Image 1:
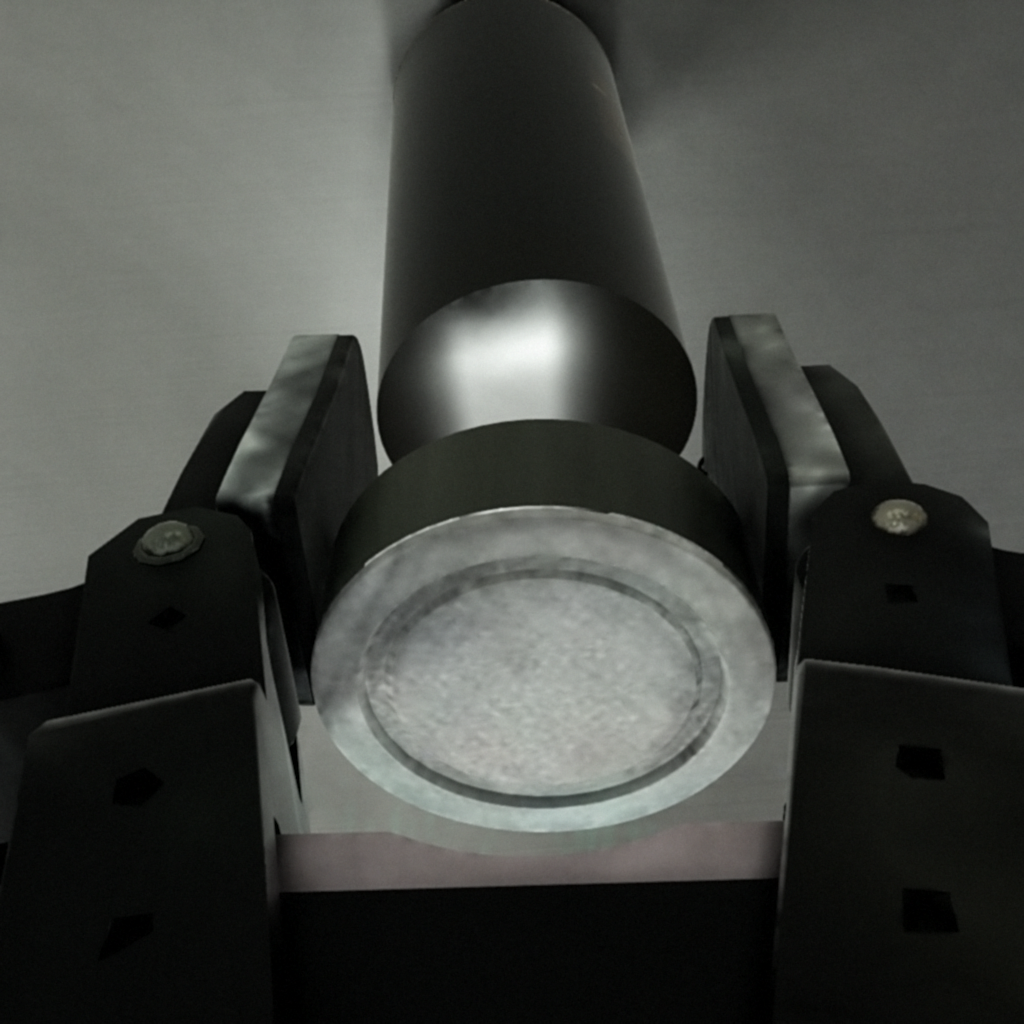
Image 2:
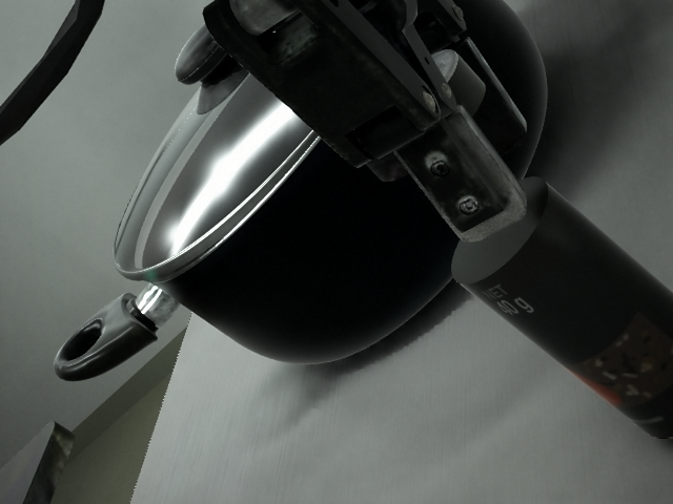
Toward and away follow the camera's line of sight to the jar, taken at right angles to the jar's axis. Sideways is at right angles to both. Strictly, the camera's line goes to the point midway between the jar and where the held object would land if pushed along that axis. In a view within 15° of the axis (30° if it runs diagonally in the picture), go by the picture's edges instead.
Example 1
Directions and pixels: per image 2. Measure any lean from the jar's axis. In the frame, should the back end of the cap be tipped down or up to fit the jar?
down
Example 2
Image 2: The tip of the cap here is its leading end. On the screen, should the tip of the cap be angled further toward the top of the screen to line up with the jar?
Yes
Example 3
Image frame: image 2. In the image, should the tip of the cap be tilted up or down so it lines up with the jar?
up
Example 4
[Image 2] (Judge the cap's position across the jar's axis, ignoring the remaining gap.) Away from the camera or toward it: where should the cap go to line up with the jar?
Away from it
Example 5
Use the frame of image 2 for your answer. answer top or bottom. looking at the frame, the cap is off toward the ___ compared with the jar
top
